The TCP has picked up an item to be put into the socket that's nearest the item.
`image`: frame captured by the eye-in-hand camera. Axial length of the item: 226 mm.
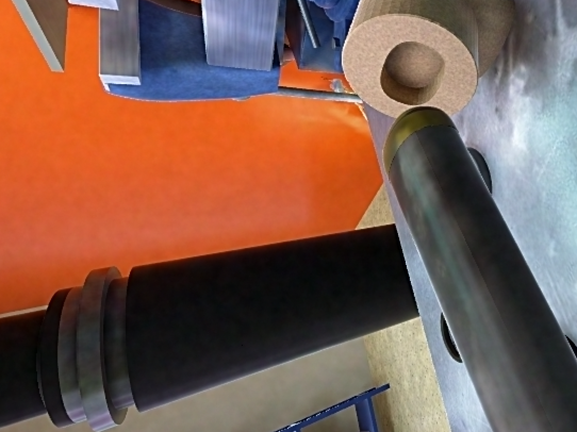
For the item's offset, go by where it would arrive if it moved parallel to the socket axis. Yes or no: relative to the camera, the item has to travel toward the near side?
No
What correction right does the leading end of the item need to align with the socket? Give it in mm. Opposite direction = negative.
-3.2
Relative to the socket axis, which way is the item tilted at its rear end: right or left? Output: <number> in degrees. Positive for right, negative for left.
24
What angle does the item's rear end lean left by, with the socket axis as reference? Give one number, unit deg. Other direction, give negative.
-24
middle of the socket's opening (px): (412, 76)
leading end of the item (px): (413, 134)
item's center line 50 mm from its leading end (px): (473, 264)
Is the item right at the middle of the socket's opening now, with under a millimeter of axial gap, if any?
no
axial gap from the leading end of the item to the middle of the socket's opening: 35.9 mm
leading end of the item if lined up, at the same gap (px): (402, 142)
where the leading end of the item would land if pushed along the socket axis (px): (422, 68)
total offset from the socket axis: 5.9 mm
